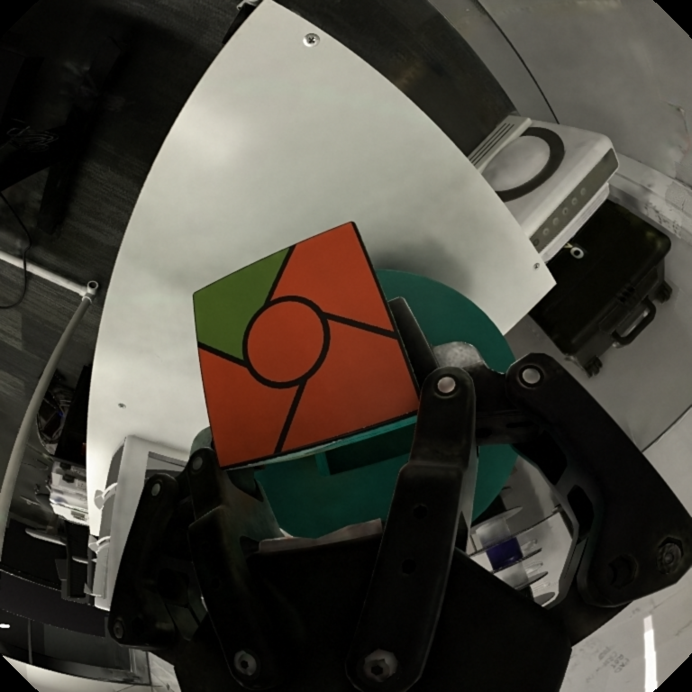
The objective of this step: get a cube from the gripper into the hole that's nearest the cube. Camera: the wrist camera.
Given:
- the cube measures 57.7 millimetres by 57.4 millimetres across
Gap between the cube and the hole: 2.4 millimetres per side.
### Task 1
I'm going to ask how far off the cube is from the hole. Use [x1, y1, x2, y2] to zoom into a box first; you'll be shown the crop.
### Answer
[160, 230, 500, 570]
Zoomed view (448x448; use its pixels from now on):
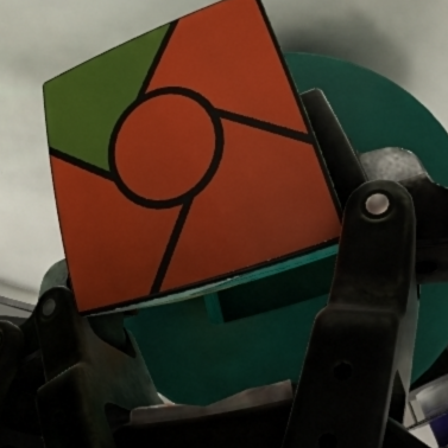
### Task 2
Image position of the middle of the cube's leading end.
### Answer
(235, 193)
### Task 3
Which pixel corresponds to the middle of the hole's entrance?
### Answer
(278, 214)
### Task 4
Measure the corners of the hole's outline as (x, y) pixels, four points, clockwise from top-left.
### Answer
(175, 162), (333, 117), (394, 271), (210, 326)
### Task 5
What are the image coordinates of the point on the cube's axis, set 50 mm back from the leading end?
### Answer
(177, 155)
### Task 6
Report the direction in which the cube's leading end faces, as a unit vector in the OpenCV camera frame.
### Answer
[0.23, 0.26, 0.94]
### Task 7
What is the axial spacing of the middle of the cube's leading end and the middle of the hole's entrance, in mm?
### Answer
10.7 mm
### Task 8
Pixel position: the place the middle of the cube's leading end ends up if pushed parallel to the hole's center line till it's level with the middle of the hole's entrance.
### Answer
(240, 204)
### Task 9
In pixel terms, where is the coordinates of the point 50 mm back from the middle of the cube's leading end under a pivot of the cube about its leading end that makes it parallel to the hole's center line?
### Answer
(203, 110)
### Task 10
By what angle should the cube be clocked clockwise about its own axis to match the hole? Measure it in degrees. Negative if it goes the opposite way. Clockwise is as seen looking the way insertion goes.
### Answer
0
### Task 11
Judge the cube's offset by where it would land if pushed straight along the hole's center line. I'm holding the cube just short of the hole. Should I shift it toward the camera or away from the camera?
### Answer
I should shift it toward the camera.
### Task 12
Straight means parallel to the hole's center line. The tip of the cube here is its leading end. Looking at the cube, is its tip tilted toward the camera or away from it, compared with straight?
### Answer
away
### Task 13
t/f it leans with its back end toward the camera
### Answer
true
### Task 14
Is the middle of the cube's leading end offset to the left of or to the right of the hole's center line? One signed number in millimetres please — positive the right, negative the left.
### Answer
-11.8
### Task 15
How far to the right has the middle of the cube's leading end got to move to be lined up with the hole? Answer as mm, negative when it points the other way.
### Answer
11.8
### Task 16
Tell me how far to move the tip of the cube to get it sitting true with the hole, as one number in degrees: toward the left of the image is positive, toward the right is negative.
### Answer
9°
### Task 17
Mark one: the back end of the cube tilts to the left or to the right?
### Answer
left
